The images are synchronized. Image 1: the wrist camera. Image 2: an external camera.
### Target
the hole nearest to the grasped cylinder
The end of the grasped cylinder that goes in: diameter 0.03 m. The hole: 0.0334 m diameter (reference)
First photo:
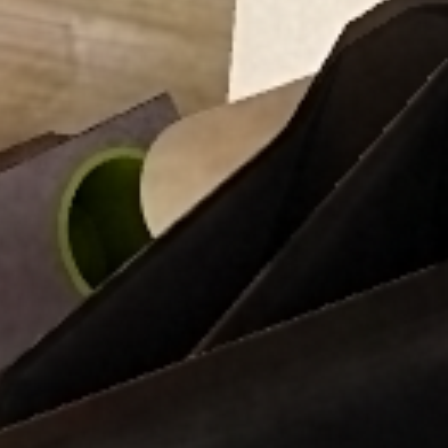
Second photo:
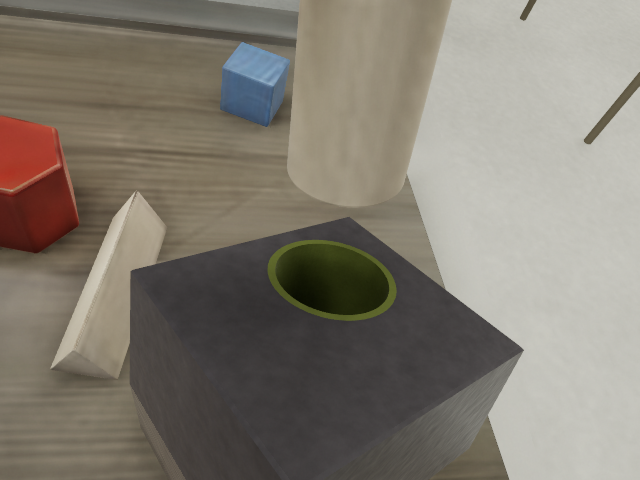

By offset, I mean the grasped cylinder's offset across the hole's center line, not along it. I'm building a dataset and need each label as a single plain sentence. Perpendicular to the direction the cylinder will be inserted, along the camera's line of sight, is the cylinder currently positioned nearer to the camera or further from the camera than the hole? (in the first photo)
It is positioned nearer to the camera.
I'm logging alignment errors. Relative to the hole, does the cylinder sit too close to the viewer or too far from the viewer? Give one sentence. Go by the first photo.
It sits too close to the viewer.
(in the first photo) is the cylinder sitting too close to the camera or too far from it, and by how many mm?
too close to the camera, 3.3 mm
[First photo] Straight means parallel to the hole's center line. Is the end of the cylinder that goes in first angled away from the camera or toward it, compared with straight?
away
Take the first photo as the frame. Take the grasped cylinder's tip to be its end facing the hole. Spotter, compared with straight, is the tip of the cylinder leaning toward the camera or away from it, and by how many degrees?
Away from the camera, 10°
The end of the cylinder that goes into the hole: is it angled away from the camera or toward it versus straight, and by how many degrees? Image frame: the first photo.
Away from the camera, 10°
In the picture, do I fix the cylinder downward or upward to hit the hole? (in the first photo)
Fix it downward in the picture.
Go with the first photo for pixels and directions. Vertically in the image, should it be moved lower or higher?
Lower
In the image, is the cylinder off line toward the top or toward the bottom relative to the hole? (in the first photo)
Toward the top
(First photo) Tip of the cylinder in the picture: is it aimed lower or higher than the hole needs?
higher
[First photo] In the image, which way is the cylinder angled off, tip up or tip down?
Tip up
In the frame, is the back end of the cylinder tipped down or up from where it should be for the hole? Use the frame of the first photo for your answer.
down
